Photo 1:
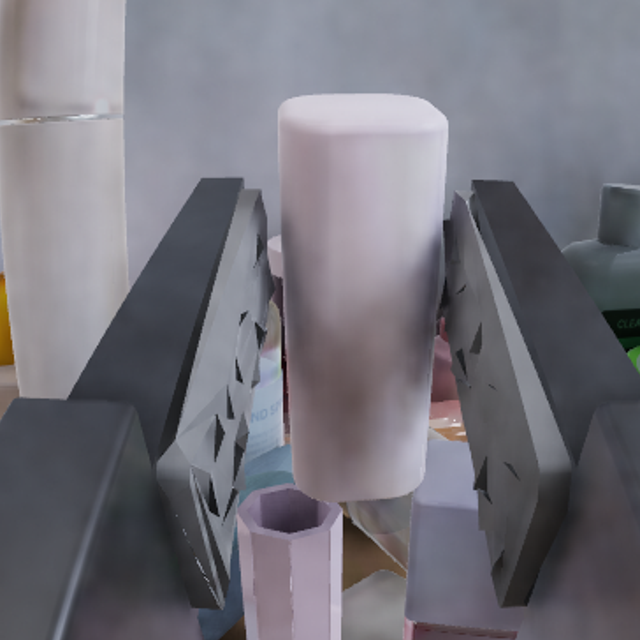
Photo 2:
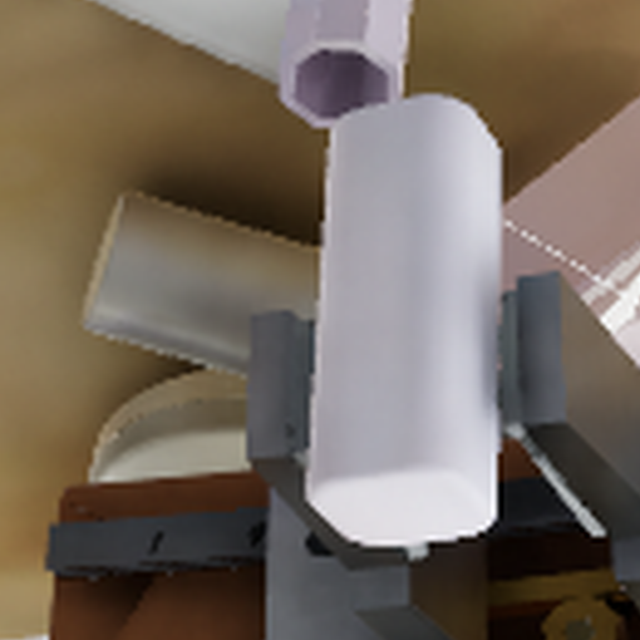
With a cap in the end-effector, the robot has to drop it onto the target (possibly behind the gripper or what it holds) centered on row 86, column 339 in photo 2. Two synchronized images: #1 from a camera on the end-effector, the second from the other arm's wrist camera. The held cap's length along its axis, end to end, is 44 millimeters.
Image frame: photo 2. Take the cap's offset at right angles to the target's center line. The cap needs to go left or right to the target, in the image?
Left

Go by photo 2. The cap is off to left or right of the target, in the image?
Right

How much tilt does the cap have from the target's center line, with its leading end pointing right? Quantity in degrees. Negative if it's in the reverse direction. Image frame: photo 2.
-3

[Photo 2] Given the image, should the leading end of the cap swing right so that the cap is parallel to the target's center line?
yes

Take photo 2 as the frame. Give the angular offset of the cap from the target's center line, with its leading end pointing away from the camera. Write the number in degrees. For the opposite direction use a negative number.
-11

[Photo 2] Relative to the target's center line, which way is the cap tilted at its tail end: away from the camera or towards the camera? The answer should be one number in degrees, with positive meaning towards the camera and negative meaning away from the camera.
-11

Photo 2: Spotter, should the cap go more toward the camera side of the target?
No
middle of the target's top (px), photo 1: [289, 509]
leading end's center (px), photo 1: [356, 458]
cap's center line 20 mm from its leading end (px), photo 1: [357, 318]
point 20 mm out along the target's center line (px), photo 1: [286, 371]
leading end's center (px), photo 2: [415, 142]
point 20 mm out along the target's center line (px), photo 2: [321, 216]
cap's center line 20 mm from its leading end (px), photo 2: [410, 303]
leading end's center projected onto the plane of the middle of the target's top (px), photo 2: [421, 84]
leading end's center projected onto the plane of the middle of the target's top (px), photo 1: [355, 518]
